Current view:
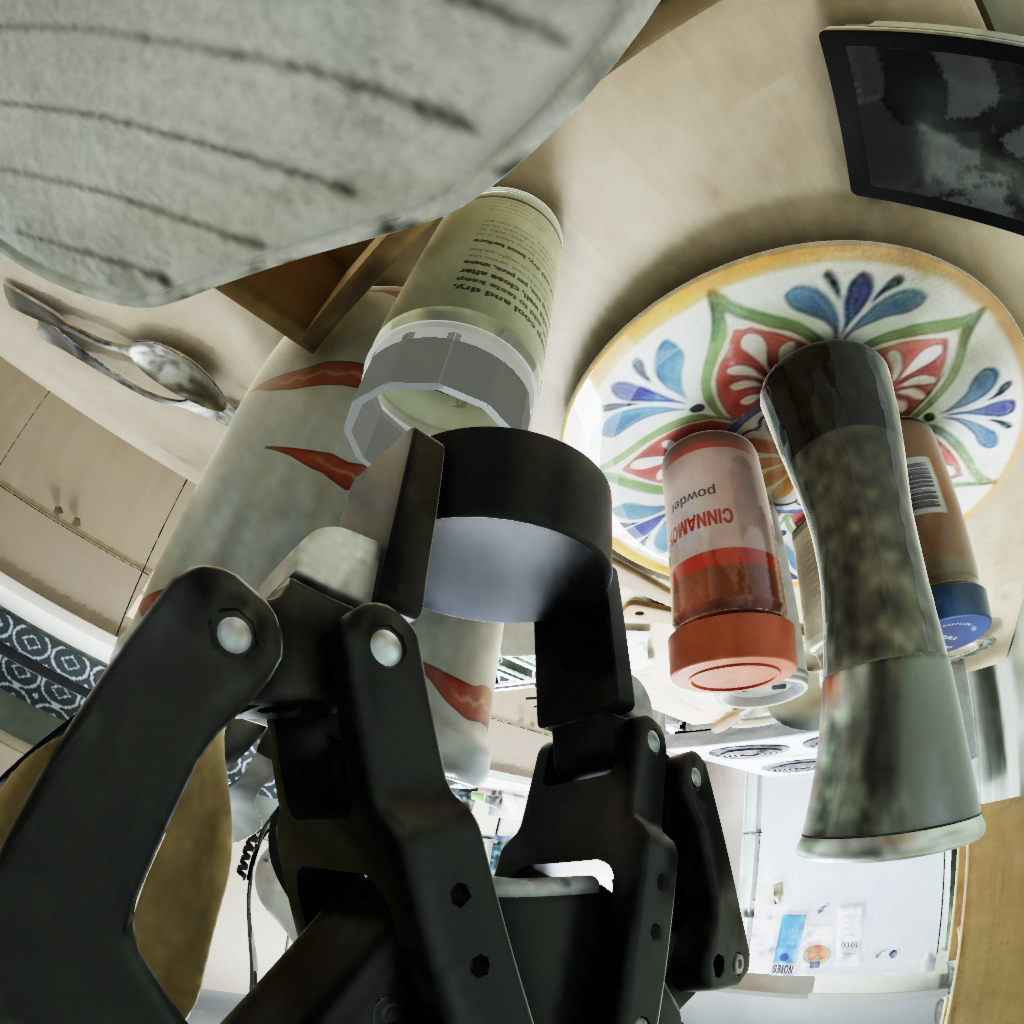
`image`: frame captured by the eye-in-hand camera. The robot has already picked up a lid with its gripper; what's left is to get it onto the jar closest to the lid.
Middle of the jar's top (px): [431, 449]
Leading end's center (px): [497, 500]
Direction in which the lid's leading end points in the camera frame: [0.07, -0.83, 0.56]
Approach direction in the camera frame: [0.14, -0.83, 0.54]
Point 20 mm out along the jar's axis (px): [410, 519]
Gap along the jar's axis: 11.4 mm
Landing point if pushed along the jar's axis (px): [505, 460]
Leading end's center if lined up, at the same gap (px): [419, 487]
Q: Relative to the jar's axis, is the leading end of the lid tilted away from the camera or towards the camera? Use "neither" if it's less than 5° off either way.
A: neither
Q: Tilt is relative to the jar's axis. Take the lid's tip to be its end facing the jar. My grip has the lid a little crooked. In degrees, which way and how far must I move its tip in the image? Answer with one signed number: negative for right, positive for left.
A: -4°
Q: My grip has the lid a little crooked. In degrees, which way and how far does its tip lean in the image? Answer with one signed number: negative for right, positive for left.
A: 4°
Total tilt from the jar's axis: 4°
